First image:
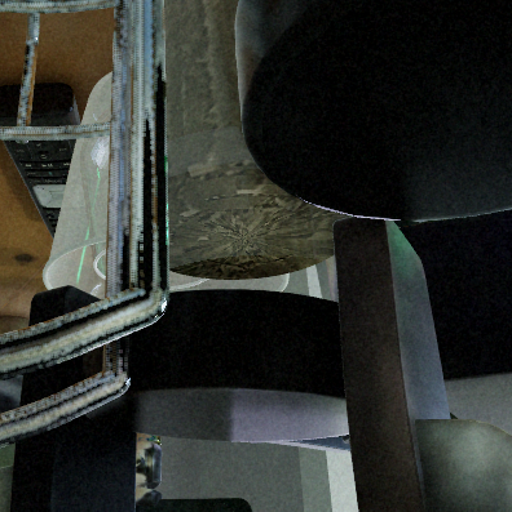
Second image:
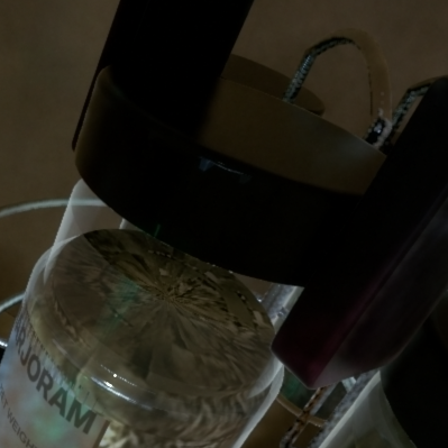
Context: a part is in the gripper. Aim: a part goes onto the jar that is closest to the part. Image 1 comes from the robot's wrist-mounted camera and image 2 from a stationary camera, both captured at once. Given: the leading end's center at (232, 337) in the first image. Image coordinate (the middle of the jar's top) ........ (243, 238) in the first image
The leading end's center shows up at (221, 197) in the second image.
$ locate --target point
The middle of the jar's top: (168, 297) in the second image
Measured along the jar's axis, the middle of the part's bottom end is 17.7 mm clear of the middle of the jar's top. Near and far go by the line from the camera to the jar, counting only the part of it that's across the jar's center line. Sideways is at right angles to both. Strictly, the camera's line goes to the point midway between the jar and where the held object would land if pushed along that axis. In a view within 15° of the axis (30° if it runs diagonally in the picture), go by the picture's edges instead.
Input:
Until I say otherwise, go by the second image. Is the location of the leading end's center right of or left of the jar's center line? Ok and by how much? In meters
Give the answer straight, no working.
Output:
0.000 m
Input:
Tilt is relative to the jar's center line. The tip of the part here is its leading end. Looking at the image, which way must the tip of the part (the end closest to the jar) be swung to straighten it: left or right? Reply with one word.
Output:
left
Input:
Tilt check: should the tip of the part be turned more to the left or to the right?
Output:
left
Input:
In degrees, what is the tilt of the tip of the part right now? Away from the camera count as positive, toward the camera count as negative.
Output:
-2°
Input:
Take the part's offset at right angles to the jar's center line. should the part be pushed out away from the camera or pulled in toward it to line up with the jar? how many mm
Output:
pulled in toward the camera, 3 mm
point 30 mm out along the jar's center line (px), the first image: (254, 420)
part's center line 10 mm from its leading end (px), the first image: (232, 403)
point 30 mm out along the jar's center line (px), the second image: (252, 126)
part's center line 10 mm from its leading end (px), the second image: (247, 135)
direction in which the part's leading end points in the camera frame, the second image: [-0.29, 0.84, 0.46]
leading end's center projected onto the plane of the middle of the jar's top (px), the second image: (175, 288)
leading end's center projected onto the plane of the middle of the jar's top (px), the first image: (227, 234)
